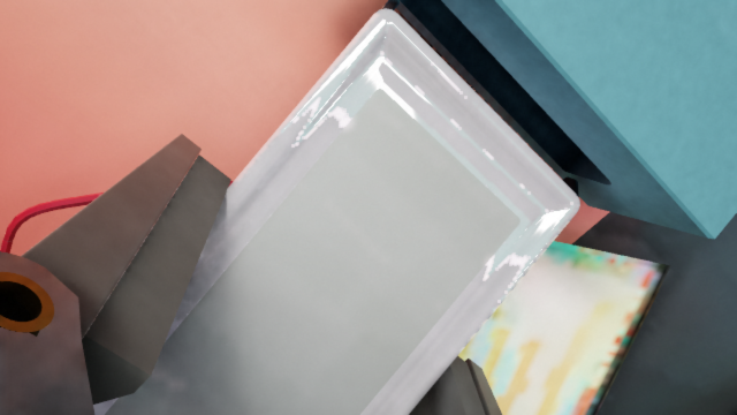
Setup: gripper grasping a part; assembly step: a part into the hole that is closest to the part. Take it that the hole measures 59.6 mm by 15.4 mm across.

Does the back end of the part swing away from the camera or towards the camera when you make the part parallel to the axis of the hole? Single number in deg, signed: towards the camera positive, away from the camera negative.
2
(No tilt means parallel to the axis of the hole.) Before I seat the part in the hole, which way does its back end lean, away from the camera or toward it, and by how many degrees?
Away from the camera, by 2 degrees.
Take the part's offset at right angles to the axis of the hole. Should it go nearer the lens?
Yes
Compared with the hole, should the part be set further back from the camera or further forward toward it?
Further forward
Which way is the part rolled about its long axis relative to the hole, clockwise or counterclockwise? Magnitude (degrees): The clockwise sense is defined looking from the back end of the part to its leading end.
clockwise, 1°
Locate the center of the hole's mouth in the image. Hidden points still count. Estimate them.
(499, 84)
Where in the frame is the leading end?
(491, 95)
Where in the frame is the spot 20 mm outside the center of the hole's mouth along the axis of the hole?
(434, 162)
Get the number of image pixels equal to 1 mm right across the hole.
5.1
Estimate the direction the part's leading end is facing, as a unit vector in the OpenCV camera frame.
[0.64, -0.77, 0.01]
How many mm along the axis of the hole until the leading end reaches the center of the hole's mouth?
1.2 mm
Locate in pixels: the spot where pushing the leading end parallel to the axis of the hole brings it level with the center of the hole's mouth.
(495, 91)
